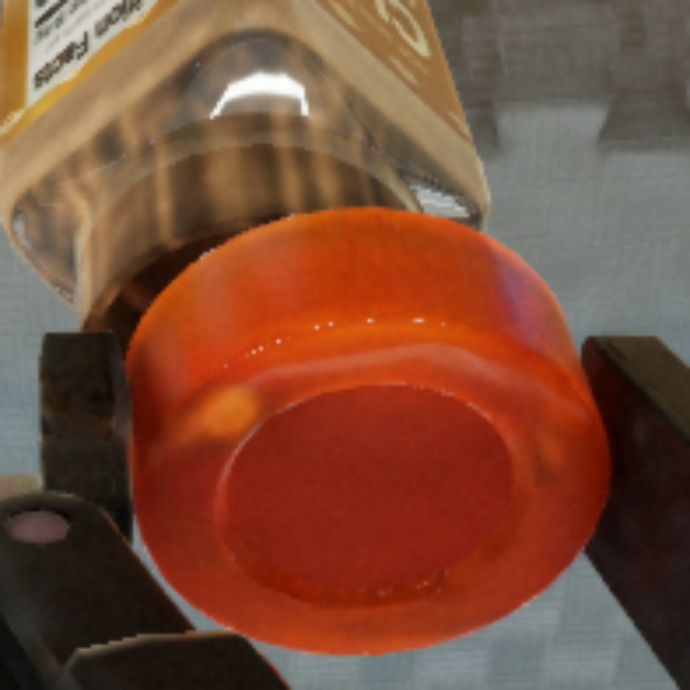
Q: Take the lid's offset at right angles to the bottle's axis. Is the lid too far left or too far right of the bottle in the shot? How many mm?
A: Right, 8 mm
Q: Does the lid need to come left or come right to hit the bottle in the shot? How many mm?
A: Left, 8 mm
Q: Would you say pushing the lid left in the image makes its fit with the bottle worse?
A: No
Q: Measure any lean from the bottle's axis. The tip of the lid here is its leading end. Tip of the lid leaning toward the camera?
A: No
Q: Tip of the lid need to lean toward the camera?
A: Yes
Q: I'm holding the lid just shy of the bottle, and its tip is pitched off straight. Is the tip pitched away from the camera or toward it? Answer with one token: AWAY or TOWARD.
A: AWAY
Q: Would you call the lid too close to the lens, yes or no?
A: No
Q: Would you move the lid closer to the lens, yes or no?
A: Yes
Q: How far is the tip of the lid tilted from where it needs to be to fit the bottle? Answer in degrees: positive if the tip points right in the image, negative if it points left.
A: -2°
